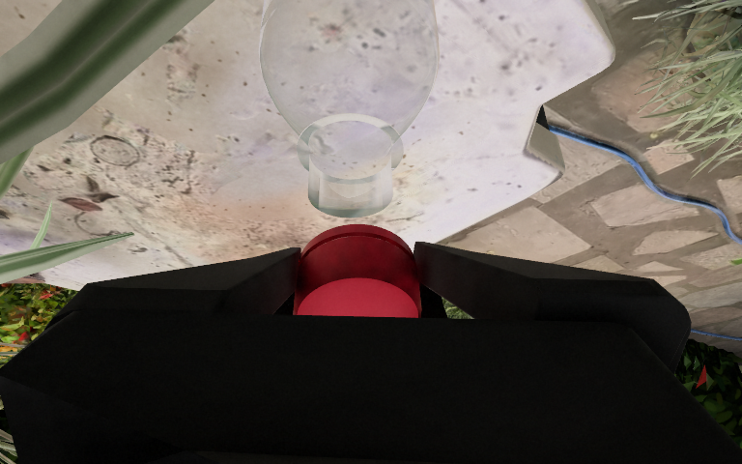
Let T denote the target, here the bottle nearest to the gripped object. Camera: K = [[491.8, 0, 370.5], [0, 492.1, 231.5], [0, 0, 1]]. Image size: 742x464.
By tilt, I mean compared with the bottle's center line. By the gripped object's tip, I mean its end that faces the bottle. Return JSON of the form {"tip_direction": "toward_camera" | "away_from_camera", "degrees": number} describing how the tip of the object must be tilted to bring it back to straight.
{"tip_direction": "toward_camera", "degrees": 20}

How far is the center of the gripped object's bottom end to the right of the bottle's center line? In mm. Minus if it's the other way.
1.6

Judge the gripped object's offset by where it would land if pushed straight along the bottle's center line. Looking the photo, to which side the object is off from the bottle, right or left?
Right

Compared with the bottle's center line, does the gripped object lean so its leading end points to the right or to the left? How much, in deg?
0 deg

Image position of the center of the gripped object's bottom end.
(357, 269)

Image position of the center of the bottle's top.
(350, 196)

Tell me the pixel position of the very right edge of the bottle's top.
(393, 195)

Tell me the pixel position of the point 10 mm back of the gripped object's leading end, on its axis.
(357, 297)

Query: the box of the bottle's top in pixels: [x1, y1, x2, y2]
[307, 170, 393, 218]

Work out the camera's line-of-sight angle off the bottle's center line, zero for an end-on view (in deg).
56

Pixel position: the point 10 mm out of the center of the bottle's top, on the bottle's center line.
(350, 225)

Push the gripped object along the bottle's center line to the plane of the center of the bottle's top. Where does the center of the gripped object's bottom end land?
(356, 195)

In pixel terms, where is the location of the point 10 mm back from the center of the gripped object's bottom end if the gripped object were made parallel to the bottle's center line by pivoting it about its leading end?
(357, 304)
